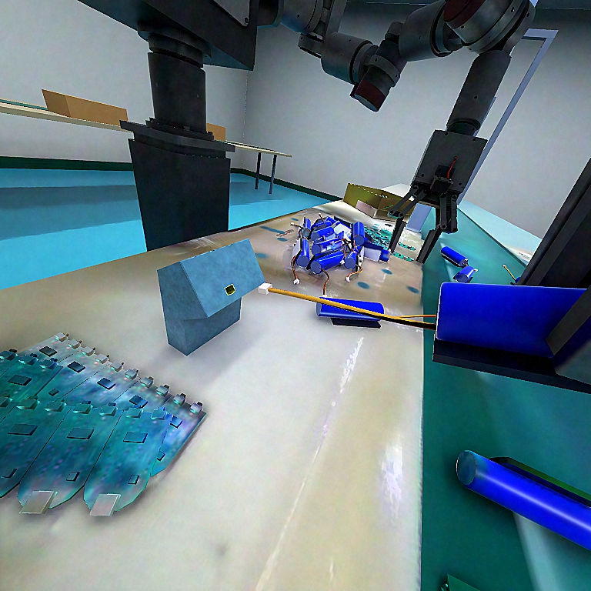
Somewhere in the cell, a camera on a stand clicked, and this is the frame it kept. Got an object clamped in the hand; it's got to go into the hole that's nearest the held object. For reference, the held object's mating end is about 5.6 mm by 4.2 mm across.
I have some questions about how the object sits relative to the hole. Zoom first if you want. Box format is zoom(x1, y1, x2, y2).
zoom(150, 220, 310, 380)
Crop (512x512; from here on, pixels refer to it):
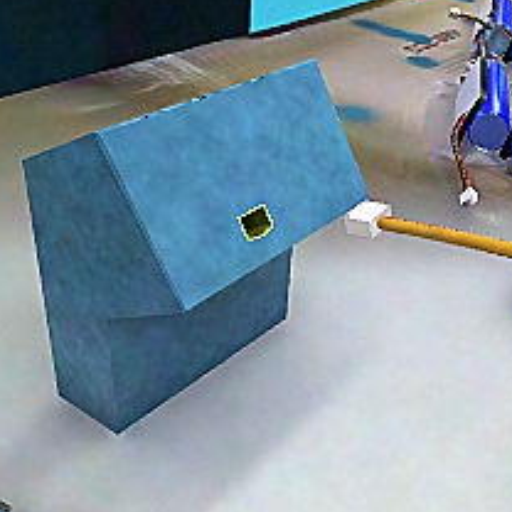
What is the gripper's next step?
Swing the object's rear end 12° up in the image and 3° closer to the camera, pivoting on its leading end. Twist it 5° clockwise, as seen from its rear end. Move the object 2.2 mm up in the image and 7.9 mm farther from the camera. Then slide it straight in.
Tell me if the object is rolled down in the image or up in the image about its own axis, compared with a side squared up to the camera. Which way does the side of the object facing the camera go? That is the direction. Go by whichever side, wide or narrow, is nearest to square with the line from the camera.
down
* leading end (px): x=355, y=218
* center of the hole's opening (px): x=256, y=223
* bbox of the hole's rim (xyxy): [240, 206, 271, 238]
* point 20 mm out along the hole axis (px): x=326, y=210
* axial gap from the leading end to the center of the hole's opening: 34.4 mm
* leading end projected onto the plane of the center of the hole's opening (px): x=225, y=241
